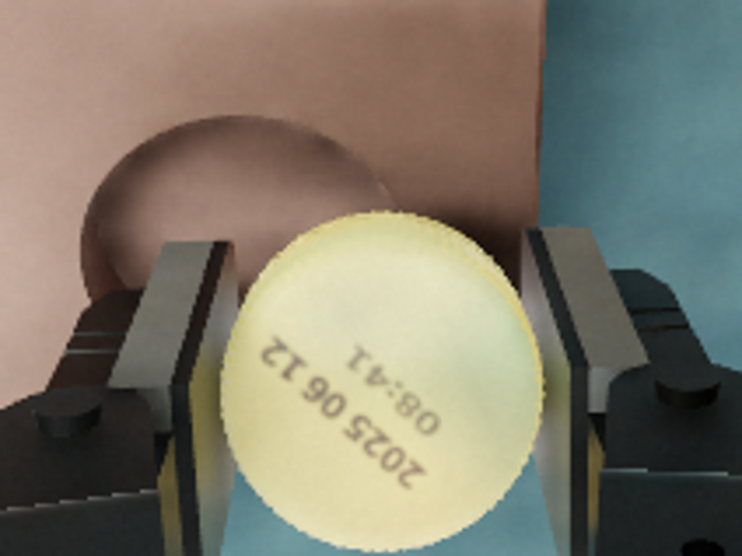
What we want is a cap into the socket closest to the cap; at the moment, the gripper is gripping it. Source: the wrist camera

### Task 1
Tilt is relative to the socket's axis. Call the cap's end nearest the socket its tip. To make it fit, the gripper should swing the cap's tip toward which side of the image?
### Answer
Left
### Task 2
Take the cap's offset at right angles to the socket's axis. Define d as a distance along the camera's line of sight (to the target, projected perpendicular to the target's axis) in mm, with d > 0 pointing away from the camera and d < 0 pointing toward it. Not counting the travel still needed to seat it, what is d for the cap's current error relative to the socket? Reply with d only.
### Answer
5
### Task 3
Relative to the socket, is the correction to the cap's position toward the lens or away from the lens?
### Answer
Toward the lens
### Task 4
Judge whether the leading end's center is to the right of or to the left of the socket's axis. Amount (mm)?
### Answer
15 mm right
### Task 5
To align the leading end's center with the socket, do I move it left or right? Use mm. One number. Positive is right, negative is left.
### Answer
-15
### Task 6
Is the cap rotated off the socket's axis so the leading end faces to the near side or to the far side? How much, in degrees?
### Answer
24.0° to the far side
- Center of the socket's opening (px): x=245, y=261
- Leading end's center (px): x=382, y=360
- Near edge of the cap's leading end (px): x=393, y=211
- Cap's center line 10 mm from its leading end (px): x=382, y=380
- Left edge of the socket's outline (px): x=79, y=254
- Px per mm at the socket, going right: 9.5
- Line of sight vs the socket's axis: 31.7°
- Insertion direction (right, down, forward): [-0.06, -0.45, 0.89]
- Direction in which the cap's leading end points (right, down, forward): [-0.05, -0.05, 1.00]
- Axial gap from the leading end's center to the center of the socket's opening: 10 mm
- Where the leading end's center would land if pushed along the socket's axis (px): x=381, y=308
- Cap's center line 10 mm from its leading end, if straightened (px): x=383, y=420
